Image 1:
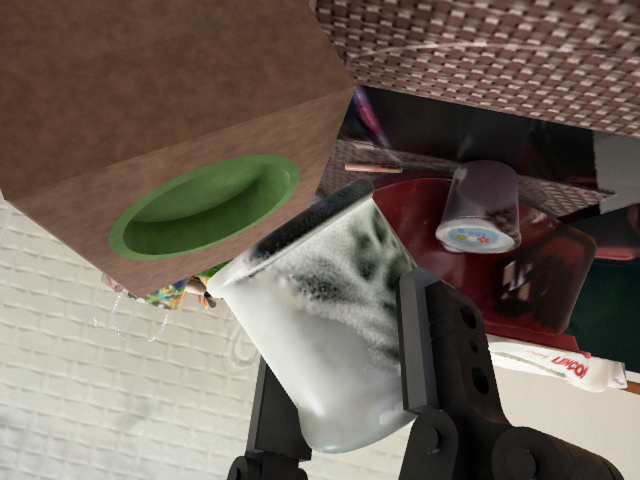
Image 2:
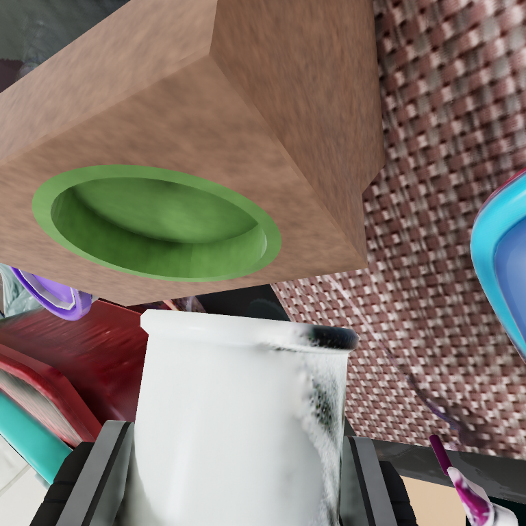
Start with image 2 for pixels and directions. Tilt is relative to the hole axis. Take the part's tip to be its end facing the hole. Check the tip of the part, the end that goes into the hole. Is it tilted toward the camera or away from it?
Toward the camera

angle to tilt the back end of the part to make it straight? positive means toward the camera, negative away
+14°

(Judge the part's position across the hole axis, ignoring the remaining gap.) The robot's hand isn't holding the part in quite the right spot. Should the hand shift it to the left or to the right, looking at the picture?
It should shift it to the left.

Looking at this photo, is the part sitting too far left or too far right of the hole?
It's sitting too far right.

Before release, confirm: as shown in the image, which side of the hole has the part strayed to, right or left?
Right
